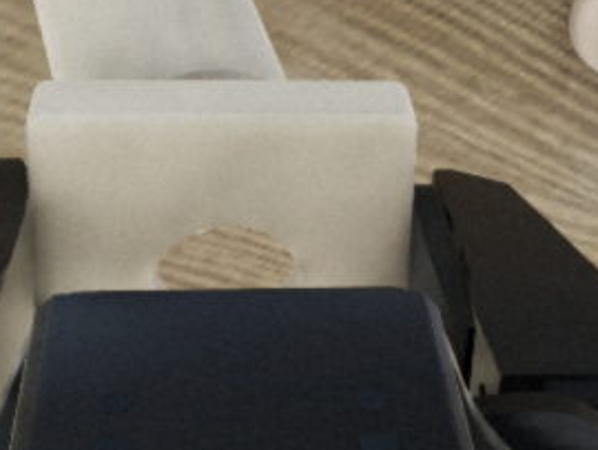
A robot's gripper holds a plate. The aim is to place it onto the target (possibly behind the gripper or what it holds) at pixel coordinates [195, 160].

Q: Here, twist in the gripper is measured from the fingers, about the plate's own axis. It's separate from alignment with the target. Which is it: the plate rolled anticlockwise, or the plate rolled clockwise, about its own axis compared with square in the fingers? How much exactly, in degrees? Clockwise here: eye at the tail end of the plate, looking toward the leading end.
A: Anticlockwise, 1°
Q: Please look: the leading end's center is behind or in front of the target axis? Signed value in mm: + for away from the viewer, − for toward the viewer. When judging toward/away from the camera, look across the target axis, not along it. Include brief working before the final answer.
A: Leading end at (222, 245), target at (195, 160)
Gap along the axis ≈ 12.7 mm
Pushed straight on, it lands at (196, 172)
Its miss has a component of 11.5 px away from the viewer
Scale that way ≈ 5.35 px/mm
Offset = 11.5 / 5.35 = 2.1 mm
Answer: +2.1
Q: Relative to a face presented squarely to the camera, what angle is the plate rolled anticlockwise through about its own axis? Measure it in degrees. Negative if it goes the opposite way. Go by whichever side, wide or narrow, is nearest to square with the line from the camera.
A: -2
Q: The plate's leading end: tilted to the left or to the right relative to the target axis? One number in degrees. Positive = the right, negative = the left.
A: +10
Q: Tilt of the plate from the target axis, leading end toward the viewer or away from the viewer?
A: Away
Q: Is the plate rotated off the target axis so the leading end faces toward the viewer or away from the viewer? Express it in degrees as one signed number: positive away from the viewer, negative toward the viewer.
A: +19
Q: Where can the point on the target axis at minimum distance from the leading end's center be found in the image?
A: (221, 233)
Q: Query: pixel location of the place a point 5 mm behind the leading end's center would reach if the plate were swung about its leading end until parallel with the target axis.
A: (233, 275)
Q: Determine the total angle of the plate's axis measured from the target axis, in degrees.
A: 21°
